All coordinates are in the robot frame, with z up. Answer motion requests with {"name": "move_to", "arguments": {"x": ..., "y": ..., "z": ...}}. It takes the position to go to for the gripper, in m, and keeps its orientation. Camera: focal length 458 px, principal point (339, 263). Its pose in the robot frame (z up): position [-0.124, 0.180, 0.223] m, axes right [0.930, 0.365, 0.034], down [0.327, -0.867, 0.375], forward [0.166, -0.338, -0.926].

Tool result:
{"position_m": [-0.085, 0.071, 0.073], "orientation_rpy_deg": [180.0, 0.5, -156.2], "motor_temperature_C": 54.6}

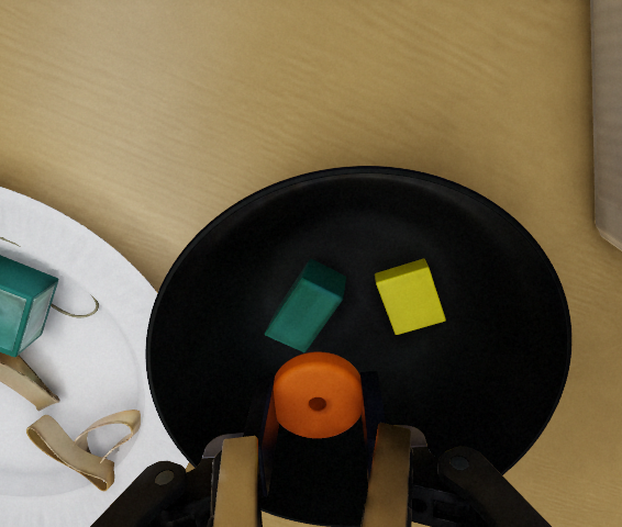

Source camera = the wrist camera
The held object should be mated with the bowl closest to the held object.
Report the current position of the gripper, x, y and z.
[-0.085, 0.071, 0.073]
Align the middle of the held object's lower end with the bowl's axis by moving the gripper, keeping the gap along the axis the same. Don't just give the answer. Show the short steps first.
Now at [-0.085, 0.071, 0.073]
Move by [0.016, 0.008, 0.000]
x: -0.085 + 0.016 = -0.069
y: 0.071 + 0.008 = 0.079
z: 0.073 + 0.000 = 0.073
So: {"name": "move_to", "arguments": {"x": -0.069, "y": 0.079, "z": 0.073}}
